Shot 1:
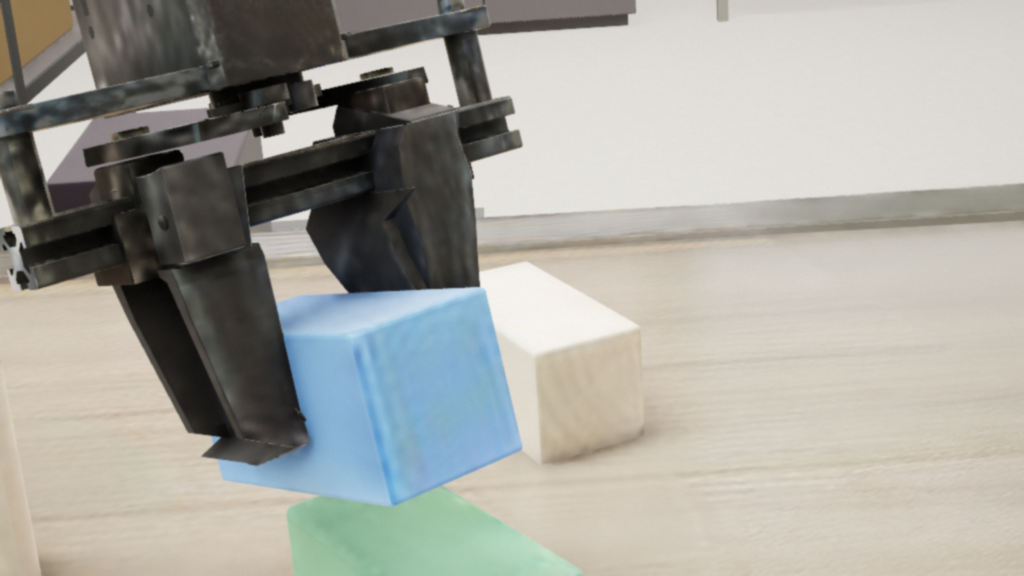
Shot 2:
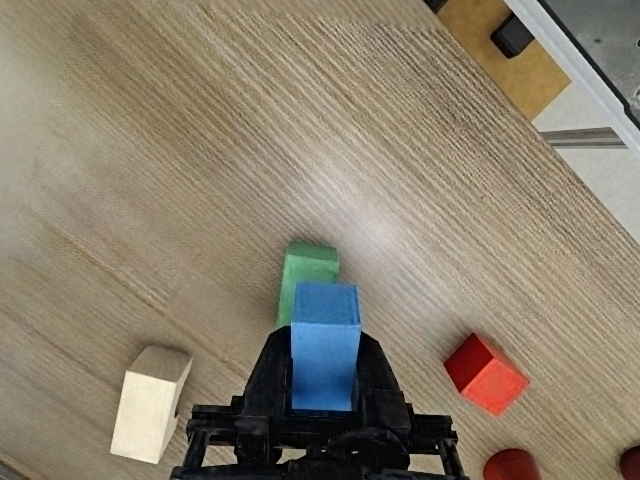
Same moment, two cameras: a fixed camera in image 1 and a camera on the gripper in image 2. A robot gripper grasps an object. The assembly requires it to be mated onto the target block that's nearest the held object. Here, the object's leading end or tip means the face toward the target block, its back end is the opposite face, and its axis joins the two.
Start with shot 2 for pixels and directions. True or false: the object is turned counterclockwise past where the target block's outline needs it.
True

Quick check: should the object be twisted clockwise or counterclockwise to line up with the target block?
clockwise

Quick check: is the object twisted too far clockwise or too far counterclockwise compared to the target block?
counterclockwise

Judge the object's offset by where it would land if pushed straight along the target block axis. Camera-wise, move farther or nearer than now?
Nearer

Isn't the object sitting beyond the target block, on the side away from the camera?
Yes

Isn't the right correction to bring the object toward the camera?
Yes

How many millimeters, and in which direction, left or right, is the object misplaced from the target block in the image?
9.1 mm, right

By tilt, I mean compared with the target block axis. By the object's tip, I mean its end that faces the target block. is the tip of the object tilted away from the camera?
no

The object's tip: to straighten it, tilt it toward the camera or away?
Away, by 15°.
